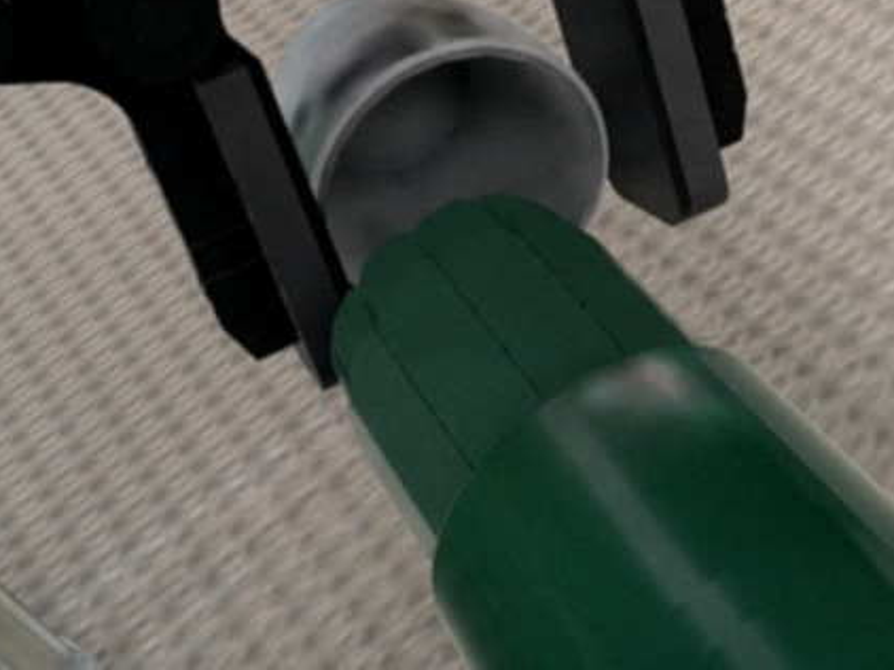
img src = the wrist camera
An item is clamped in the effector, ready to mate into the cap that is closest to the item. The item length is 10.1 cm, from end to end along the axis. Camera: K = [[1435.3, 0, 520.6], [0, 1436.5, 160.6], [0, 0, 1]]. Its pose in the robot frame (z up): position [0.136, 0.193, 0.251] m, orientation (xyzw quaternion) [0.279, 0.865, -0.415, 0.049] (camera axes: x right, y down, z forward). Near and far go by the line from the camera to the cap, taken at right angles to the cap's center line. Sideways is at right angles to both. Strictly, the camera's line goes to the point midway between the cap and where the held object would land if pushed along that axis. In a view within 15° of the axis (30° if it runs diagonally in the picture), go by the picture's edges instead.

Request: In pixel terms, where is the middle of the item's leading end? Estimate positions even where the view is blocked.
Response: (456, 307)
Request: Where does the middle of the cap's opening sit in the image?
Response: (465, 191)
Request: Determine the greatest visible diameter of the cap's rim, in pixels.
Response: 290
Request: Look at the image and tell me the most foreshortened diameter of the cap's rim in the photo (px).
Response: 237
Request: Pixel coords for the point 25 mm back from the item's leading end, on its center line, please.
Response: (573, 458)
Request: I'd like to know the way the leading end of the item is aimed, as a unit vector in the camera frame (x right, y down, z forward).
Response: [-0.48, -0.51, 0.71]
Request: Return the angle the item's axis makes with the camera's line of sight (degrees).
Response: 47
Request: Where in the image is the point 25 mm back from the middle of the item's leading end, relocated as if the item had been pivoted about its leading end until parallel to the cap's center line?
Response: (552, 438)
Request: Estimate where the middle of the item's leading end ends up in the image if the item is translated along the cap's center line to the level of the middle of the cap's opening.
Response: (403, 234)
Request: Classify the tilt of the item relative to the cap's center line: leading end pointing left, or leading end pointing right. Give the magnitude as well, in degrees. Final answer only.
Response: 1° left
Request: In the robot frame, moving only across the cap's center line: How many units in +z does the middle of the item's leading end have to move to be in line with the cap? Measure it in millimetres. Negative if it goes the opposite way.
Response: +0.6
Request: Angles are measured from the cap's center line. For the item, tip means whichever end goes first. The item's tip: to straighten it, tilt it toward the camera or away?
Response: Away, by 9°.
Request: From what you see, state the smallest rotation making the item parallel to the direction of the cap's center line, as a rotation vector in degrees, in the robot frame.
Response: [9, 0, -2]
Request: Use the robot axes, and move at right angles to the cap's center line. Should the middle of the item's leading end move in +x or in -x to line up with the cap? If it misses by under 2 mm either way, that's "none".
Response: -x
